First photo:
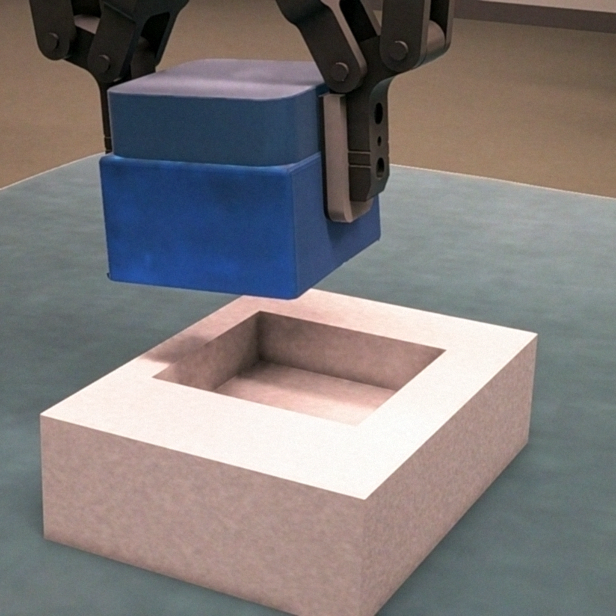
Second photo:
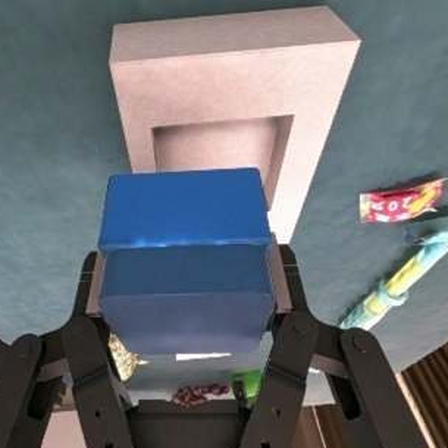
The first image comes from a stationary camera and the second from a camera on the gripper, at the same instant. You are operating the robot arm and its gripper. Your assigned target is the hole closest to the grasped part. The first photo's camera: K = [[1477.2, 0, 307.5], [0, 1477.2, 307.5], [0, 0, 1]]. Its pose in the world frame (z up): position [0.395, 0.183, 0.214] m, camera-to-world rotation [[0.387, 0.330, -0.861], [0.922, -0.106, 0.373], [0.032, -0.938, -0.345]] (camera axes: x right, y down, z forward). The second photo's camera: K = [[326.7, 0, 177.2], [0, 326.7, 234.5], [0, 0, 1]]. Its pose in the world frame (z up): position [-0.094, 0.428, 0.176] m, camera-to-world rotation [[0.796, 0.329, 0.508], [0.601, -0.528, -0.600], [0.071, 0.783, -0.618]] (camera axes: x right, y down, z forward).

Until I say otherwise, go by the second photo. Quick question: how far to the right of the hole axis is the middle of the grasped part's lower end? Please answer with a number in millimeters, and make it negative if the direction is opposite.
-20.4
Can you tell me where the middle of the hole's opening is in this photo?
[219, 175]
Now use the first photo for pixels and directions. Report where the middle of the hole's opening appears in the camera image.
[303, 363]
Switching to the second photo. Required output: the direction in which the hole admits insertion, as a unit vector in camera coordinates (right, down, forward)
[-0.07, -0.78, 0.62]
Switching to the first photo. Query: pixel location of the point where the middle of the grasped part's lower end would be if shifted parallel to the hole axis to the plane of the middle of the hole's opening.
[246, 349]
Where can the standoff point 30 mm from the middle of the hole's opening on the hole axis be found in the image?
[306, 271]
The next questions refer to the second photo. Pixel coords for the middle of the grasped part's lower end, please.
[187, 218]
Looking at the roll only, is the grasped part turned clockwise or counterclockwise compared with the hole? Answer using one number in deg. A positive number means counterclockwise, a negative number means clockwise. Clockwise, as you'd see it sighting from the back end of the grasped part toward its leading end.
1
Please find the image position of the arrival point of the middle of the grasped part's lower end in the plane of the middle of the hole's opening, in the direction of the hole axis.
[182, 178]
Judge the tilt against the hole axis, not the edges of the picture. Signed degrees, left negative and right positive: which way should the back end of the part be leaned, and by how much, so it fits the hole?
+5°
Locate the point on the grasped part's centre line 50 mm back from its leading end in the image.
[188, 313]
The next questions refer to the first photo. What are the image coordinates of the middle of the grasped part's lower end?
[248, 260]
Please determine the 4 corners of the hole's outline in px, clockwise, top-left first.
[150, 377], [260, 310], [447, 349], [356, 427]
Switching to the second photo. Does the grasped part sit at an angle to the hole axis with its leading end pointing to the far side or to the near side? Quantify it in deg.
0 deg
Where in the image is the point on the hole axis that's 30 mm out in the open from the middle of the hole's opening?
[228, 216]
